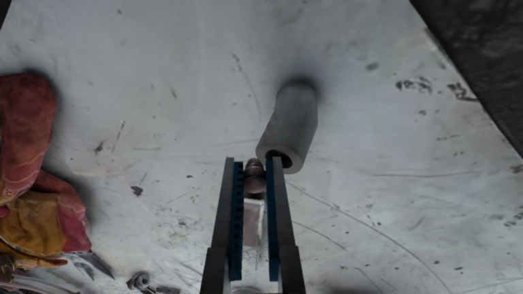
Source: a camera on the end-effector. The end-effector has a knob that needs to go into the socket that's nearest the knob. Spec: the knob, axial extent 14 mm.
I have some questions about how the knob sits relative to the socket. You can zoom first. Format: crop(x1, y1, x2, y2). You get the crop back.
crop(210, 110, 310, 210)
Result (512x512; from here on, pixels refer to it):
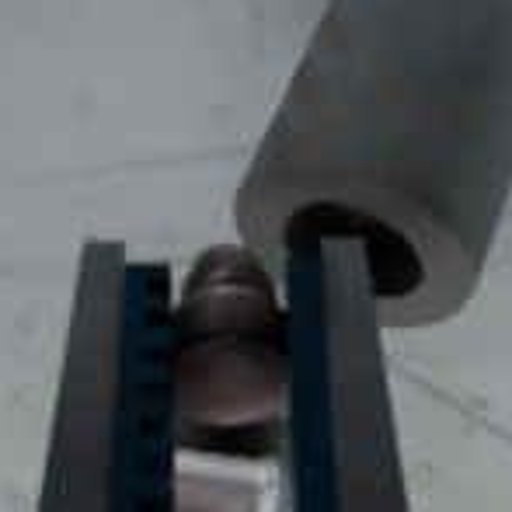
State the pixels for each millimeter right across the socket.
10.4
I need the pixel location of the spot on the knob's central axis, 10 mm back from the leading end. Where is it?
[227, 349]
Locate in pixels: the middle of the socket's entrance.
[351, 251]
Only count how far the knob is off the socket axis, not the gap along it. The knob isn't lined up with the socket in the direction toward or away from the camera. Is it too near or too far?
Too near
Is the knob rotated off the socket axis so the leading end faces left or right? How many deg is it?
left, 17°
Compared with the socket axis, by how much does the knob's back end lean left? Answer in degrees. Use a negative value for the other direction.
-17
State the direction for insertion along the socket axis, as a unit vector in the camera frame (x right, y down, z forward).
[0.35, -0.75, 0.56]
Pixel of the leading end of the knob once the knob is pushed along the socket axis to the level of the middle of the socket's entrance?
[271, 181]
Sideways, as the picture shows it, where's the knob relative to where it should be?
Too far left
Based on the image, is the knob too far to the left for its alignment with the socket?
Yes
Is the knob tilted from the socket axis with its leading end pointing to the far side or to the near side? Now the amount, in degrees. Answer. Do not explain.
far side, 20°
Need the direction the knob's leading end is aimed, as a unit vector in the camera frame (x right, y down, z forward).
[-0.01, -0.62, 0.78]
